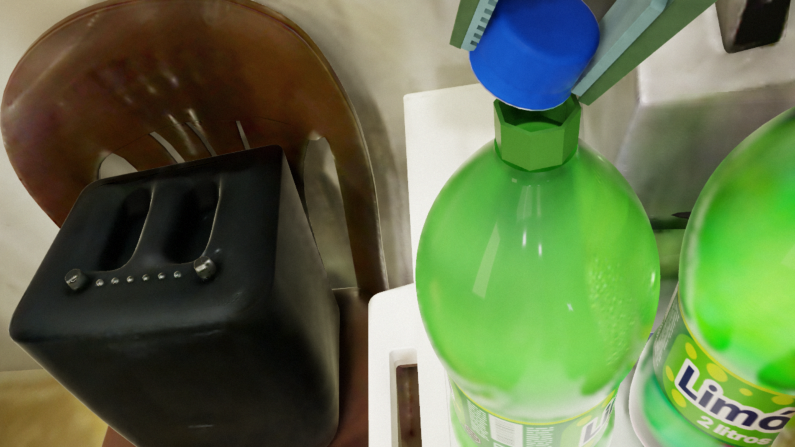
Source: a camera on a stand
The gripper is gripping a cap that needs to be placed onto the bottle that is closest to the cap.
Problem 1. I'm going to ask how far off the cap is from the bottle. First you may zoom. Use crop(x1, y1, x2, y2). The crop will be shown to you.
crop(420, 0, 620, 200)
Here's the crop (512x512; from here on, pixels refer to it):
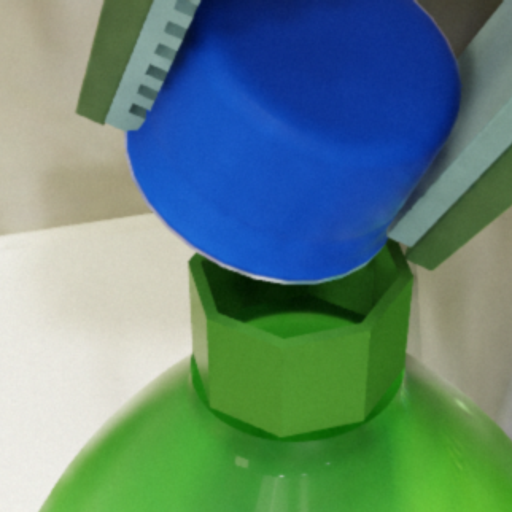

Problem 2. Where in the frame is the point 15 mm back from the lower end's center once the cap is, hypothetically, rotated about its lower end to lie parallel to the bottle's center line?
(260, 53)

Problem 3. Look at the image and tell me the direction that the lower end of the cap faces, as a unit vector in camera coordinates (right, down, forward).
[-0.22, 0.46, 0.86]

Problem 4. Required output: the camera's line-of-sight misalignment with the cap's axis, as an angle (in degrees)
49°

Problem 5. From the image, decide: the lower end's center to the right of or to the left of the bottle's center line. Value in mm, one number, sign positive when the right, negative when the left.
-4.2

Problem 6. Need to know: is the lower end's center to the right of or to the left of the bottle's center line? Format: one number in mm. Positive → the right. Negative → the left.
-4.2

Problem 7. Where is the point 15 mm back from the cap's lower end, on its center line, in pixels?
(318, 68)

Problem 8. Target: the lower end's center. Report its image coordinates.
(260, 169)

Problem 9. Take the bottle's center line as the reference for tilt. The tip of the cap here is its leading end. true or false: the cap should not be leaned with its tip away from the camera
true

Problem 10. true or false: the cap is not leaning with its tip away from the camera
false

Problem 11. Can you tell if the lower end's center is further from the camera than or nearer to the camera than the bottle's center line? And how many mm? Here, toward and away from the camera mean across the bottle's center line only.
further, 3.1 mm

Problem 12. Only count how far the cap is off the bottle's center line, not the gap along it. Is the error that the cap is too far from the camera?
Yes

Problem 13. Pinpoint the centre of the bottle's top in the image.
(298, 268)

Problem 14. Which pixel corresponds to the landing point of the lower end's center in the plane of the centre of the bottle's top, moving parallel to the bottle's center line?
(261, 251)
